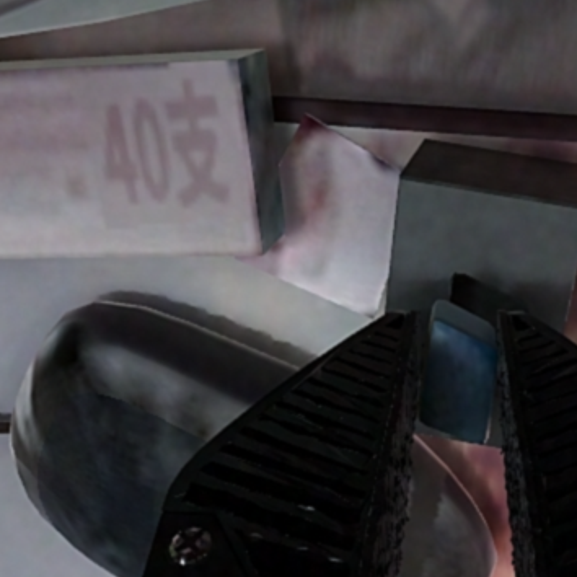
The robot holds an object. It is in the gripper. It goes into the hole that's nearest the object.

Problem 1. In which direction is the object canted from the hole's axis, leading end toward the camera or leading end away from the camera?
Away
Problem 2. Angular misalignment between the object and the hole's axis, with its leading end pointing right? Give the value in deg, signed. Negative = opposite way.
-4
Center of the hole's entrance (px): [485, 338]
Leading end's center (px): [460, 356]
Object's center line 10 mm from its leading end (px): [459, 373]
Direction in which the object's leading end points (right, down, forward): [0.01, -0.23, 0.97]
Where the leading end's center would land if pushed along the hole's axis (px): [465, 337]
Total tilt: 12 degrees
